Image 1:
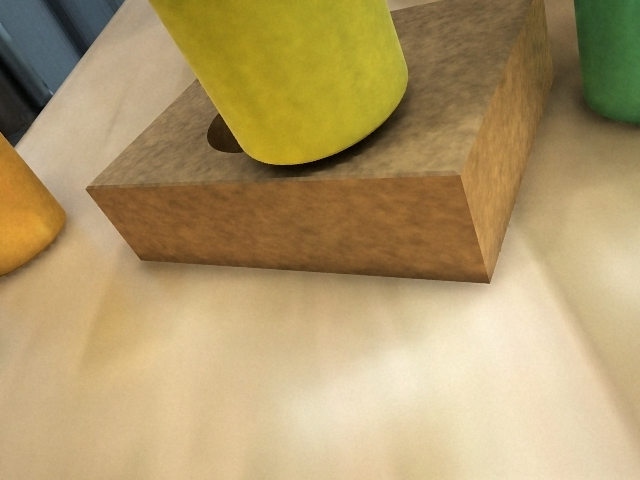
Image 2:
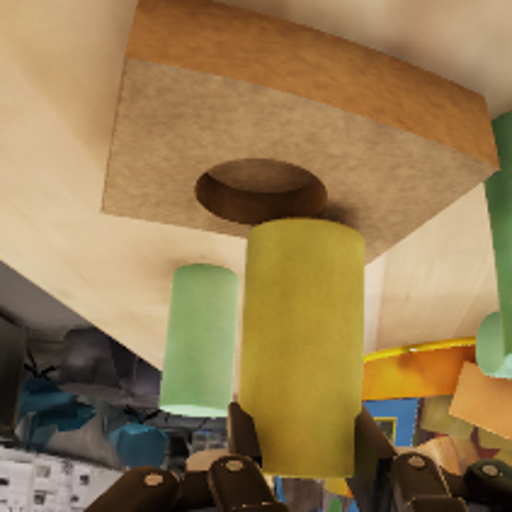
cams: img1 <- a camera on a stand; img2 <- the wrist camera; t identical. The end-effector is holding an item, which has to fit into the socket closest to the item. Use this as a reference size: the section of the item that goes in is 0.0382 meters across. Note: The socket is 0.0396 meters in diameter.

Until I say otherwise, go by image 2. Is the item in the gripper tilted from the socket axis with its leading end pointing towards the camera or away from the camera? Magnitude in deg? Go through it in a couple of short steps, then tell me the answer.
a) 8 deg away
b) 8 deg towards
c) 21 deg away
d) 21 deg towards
If it were straight, the item would be seen about 63° from end-on
It's seen about 71° from end-on
Its back end leans 71 - 63 = 8° away from the camera, so its leading end points towards the camera
Answer: b
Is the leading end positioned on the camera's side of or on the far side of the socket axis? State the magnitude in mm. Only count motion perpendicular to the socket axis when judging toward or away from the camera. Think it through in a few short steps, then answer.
Image 2: leading end at [305, 238], socket at [261, 195]
Image 1: leading end at [320, 103], socket at [279, 104]
Let g be the gap along the axis, d the offset away from image 2's camera, and s the offset to the right in image 2
s ≈ 14.2 mm
In image 2 it looks 12.7 mm out along the axis: 0.86 g + 0.52 d - 0.03 s = 12.7
In image 1 it looks -3.4 mm out along the axis: 0.92 g - 0.36 d - 0.13 s = -3.4
Solving: g = 5.0 mm, d = 17.0 mm
Answer: far side, 17.0 mm
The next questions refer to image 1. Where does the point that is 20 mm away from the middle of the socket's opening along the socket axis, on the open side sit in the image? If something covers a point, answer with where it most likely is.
[243, 27]
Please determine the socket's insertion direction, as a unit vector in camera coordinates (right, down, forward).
[0.36, 0.72, 0.59]
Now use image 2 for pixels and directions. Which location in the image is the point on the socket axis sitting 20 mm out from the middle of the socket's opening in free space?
[258, 256]
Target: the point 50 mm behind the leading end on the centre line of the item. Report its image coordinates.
[299, 394]
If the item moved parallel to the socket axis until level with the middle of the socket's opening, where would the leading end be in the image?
[306, 224]
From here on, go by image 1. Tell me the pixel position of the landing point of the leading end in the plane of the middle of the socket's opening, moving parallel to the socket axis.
[328, 123]
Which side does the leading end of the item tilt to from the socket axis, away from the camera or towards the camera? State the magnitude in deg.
away, 7 deg
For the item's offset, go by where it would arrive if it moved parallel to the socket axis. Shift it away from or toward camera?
Away
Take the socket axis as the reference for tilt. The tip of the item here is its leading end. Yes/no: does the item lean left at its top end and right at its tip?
yes
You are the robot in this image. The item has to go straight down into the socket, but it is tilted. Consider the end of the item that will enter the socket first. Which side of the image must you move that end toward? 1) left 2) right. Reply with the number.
1
